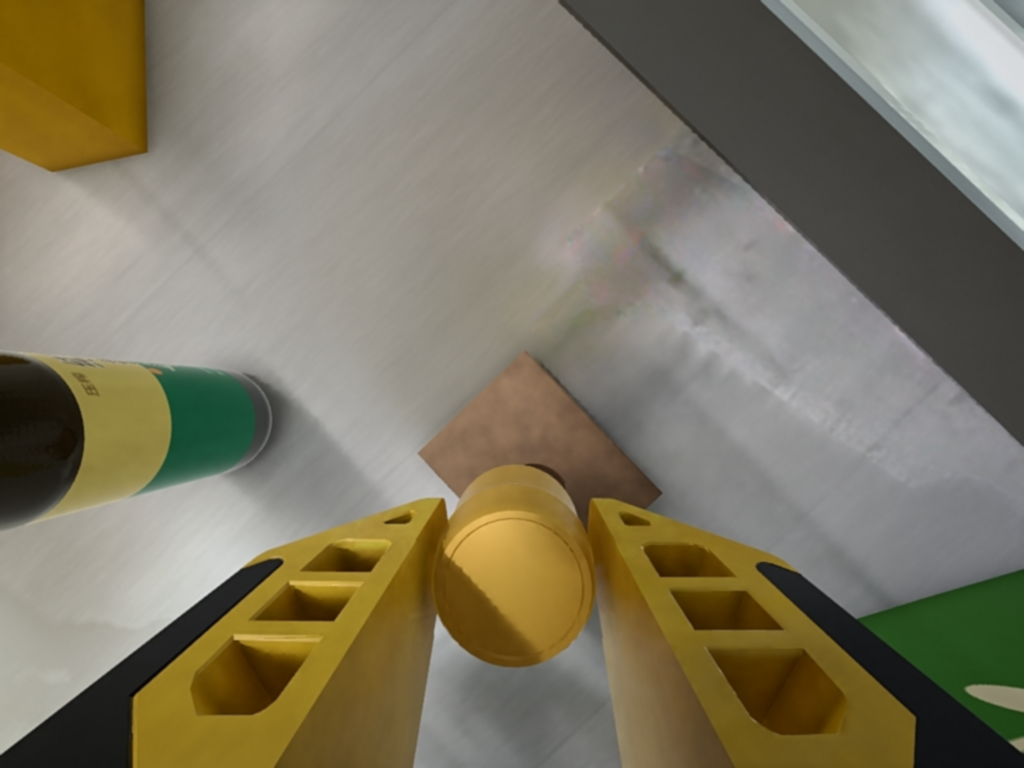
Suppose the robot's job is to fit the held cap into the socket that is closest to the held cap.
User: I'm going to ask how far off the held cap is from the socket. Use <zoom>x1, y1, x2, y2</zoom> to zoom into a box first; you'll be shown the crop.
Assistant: <zoom>370, 330, 660, 620</zoom>
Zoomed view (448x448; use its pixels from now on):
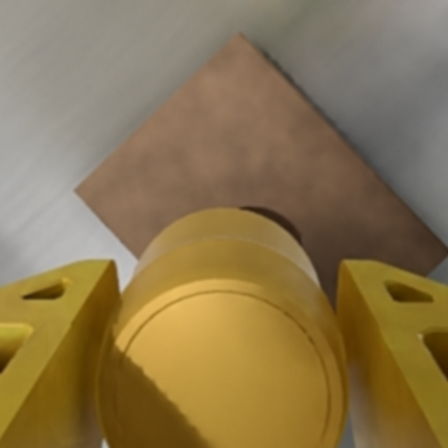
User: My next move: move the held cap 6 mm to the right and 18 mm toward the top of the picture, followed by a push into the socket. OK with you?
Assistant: No. That move goes the wrong way. Shift the held cap 6 mm to the right and 18 mm toward the bottom of the picture. Then slide it straight in.
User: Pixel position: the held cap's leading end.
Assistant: [224, 302]
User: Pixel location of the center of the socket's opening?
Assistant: [252, 262]
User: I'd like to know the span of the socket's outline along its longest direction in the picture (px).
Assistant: 112 px
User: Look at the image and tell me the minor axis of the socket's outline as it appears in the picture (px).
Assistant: 110 px
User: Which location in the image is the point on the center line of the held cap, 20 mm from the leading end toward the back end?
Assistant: [223, 350]
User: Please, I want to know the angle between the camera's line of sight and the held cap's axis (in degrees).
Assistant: 19°
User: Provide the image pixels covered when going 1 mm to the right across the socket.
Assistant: 3.0
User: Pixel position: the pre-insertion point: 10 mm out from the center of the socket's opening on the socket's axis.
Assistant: [252, 270]
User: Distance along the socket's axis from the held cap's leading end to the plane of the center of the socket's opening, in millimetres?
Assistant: Hard to tell from nearly end-on: roughly 86 to 108 mm. A side view would settle it.
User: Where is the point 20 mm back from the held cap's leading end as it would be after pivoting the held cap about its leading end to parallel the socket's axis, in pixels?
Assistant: [220, 348]
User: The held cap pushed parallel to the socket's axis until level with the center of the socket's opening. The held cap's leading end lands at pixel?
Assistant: [233, 206]
